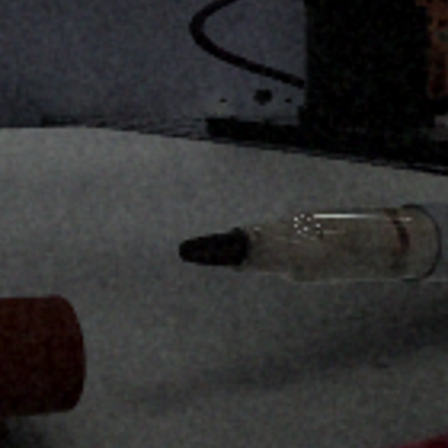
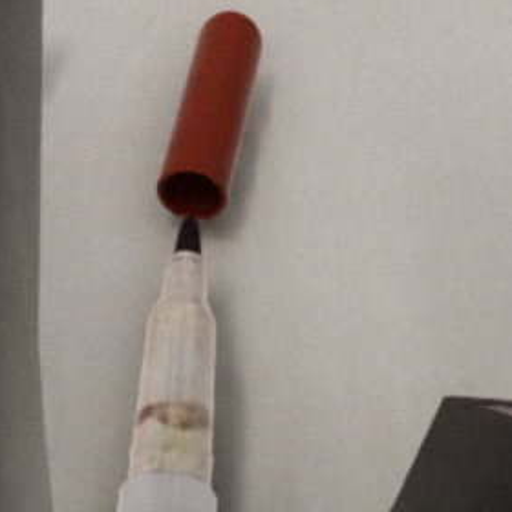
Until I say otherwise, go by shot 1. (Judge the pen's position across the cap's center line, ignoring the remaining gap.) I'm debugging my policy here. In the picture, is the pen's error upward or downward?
Upward
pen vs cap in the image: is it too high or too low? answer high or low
high
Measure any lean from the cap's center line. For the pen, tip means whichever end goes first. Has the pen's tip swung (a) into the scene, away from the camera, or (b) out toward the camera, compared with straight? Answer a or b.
b
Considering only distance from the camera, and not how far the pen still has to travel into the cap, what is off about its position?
It is too close to the camera
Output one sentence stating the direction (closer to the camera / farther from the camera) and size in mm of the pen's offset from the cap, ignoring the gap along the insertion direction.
The pen is 1.2 mm closer to the camera.
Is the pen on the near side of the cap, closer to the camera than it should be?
Yes
